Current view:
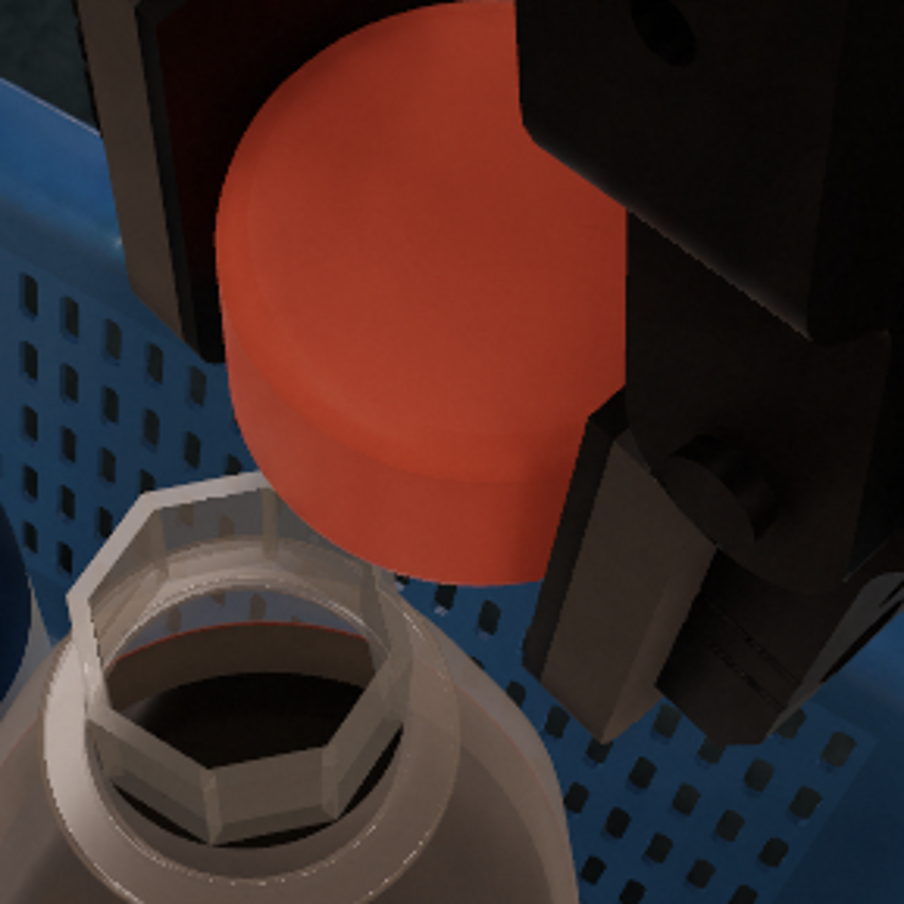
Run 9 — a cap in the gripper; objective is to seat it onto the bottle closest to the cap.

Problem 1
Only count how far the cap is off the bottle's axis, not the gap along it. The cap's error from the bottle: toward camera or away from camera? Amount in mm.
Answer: Away from camera, 8 mm.
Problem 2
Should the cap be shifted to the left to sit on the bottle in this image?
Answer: Yes
